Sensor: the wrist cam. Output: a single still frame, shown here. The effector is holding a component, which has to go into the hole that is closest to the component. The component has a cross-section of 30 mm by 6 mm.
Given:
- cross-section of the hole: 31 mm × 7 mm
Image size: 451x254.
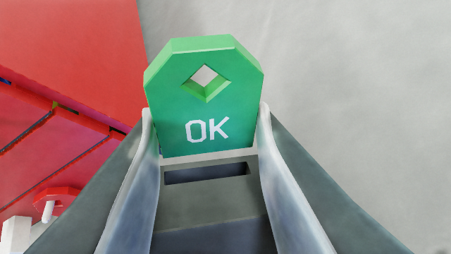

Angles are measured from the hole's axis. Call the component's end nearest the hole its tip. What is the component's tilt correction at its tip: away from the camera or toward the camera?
The tip needs 16° toward the camera.
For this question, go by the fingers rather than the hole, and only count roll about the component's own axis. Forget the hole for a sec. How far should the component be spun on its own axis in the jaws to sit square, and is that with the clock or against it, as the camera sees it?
6 degrees with the clock
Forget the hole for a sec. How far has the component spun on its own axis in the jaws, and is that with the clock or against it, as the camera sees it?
6 degrees against the clock
